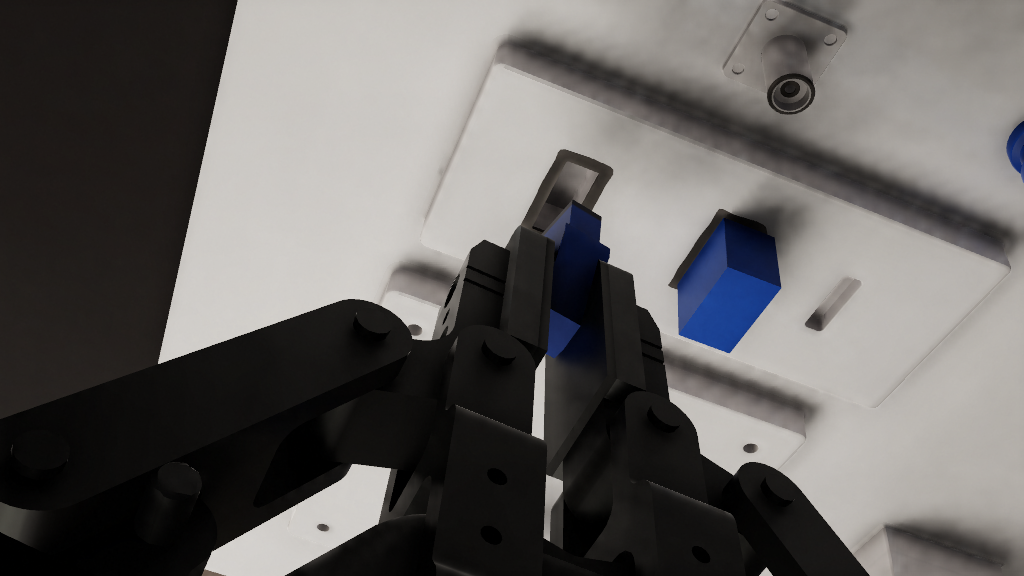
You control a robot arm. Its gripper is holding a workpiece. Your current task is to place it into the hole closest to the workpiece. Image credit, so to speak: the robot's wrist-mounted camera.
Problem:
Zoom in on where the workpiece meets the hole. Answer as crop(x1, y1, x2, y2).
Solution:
crop(440, 60, 760, 380)
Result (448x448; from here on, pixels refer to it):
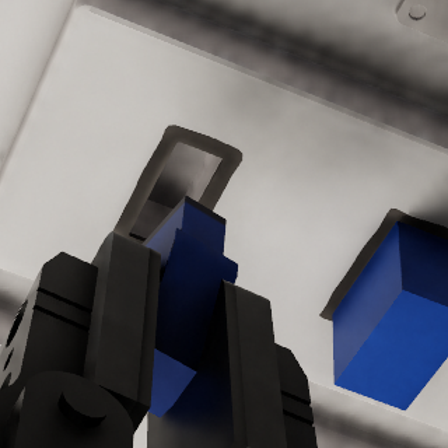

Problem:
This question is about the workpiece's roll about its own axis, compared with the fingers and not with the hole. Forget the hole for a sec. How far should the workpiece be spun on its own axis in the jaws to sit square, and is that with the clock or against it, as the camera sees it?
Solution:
8 degrees against the clock

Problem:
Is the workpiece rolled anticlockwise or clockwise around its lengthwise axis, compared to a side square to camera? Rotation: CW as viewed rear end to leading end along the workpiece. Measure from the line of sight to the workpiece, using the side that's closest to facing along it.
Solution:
Clockwise

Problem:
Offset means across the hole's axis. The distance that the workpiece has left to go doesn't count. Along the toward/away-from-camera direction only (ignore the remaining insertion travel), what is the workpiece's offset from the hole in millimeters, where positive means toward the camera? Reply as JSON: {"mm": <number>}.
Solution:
{"mm": 5}

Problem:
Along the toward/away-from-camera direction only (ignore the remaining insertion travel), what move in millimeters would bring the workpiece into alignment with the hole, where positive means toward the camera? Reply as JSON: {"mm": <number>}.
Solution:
{"mm": -5}

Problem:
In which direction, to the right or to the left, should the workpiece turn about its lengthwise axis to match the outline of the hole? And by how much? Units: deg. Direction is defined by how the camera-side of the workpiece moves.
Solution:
Left, 11 degrees

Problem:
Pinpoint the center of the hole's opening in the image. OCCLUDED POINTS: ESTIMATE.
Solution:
x=174, y=198

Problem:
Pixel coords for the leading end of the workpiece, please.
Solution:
x=168, y=249

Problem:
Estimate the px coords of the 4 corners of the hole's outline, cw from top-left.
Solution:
x=177, y=140, x=224, y=158, x=172, y=252, x=127, y=235

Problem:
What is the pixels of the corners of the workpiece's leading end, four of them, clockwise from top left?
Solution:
x=185, y=195, x=227, y=219, x=151, y=300, x=112, y=277

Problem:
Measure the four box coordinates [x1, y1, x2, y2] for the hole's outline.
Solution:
[127, 140, 224, 252]

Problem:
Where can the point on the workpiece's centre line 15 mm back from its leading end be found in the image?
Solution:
x=158, y=321

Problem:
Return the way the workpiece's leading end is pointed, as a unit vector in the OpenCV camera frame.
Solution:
[0.12, -0.66, 0.74]

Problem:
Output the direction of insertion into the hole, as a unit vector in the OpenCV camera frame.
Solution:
[0.11, -0.66, 0.74]

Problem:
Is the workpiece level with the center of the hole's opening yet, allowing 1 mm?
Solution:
No

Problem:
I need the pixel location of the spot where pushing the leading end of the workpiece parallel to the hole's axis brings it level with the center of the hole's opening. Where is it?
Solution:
x=177, y=171
